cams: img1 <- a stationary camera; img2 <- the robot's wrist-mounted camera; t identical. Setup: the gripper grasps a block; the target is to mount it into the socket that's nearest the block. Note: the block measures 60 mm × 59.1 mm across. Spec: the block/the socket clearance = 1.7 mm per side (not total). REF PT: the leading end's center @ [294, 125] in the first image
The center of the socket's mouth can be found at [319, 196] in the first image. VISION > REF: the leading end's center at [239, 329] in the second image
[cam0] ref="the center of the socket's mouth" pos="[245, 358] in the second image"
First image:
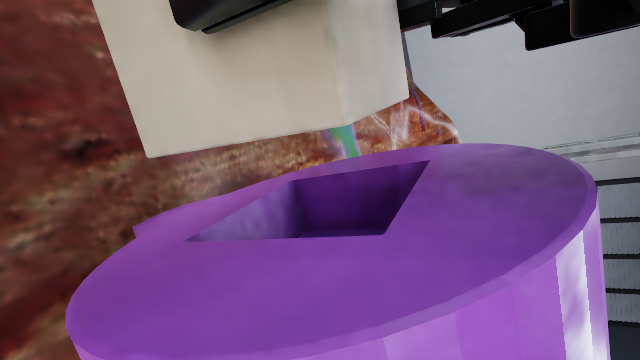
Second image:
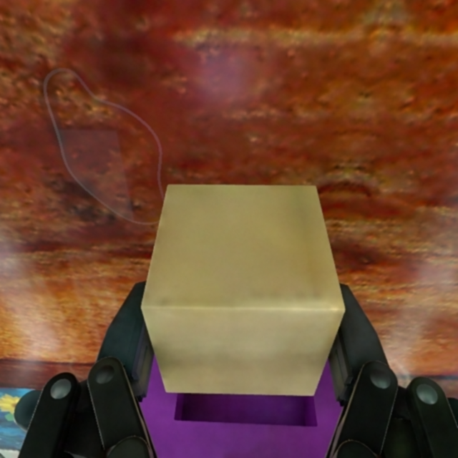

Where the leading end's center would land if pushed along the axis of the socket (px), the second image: [237, 358]
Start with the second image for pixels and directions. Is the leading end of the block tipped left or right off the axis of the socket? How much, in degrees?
Right, 1 degree
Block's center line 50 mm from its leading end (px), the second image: [241, 256]
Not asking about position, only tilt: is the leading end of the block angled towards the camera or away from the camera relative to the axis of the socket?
Away
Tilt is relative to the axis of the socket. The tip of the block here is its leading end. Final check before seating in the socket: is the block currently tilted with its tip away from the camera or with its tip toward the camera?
It is tilted with its tip 3° away from the camera.
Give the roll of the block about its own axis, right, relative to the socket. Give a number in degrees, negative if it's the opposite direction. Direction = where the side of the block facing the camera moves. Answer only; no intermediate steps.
1
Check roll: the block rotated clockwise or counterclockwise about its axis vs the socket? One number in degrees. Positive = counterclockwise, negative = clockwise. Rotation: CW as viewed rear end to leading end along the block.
1
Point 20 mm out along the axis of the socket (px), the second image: [247, 335]
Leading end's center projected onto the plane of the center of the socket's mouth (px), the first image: [314, 200]
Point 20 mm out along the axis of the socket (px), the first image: [303, 137]
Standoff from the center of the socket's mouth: 24.7 mm
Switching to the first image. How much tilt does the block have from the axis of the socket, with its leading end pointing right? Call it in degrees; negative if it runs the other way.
-2
